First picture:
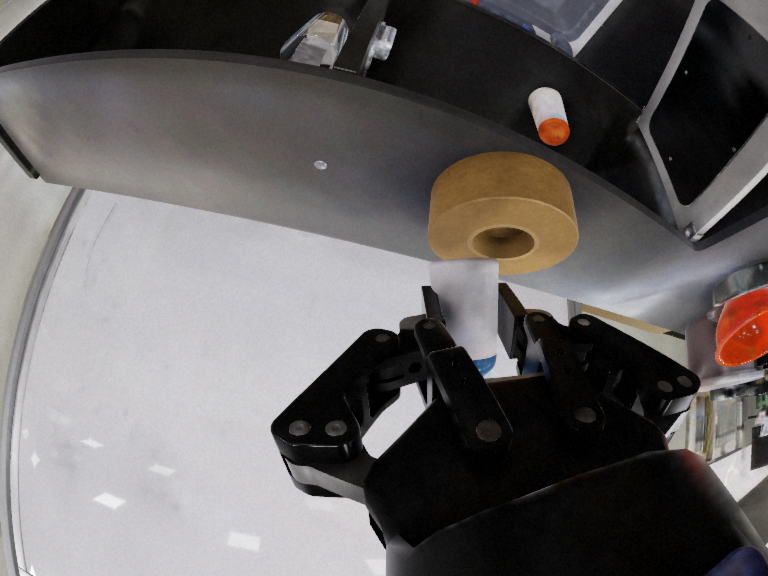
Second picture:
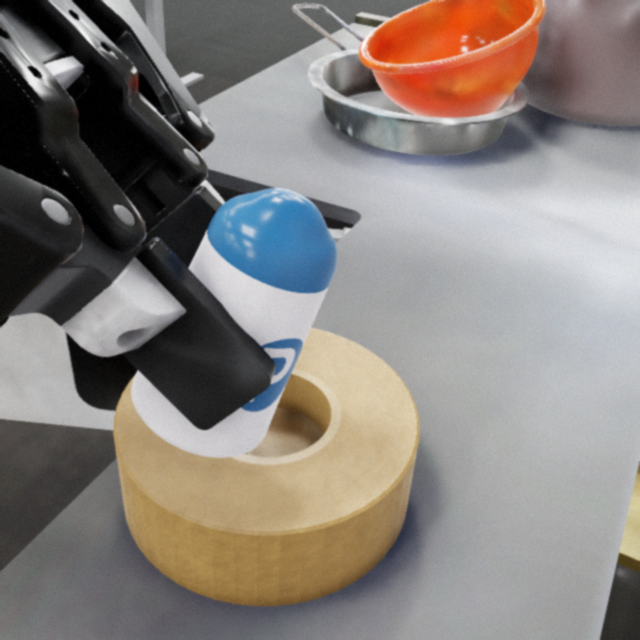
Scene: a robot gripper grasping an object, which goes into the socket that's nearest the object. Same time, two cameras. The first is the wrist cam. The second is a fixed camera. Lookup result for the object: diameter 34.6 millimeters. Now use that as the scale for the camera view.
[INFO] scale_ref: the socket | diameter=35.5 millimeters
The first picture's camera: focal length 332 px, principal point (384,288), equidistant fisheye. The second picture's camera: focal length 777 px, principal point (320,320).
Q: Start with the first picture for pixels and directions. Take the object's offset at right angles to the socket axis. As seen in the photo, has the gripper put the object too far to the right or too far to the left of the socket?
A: It has put it too far to the left.

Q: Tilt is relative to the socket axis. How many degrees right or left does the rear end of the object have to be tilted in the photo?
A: 5° left.

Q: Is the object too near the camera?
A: Yes

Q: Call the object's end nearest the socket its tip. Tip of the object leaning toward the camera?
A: Yes
